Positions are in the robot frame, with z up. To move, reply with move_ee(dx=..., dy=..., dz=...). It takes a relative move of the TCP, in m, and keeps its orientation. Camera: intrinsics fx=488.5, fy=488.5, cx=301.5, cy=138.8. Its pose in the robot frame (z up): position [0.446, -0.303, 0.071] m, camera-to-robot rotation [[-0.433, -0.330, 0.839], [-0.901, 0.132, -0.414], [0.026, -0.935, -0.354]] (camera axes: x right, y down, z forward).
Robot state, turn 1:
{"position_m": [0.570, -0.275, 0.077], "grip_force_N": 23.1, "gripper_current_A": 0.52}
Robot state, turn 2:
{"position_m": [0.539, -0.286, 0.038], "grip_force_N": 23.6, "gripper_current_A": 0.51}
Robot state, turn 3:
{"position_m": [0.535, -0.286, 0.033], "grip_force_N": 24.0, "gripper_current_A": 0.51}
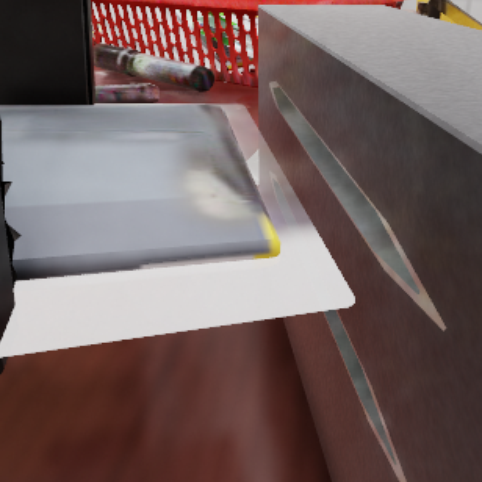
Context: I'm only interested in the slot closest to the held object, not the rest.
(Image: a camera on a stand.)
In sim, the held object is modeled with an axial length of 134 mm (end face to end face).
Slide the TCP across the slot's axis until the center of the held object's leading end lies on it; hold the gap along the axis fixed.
move_ee(dx=-0.004, dy=0.001, dz=0.004)
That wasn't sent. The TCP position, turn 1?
[0.570, -0.275, 0.077]
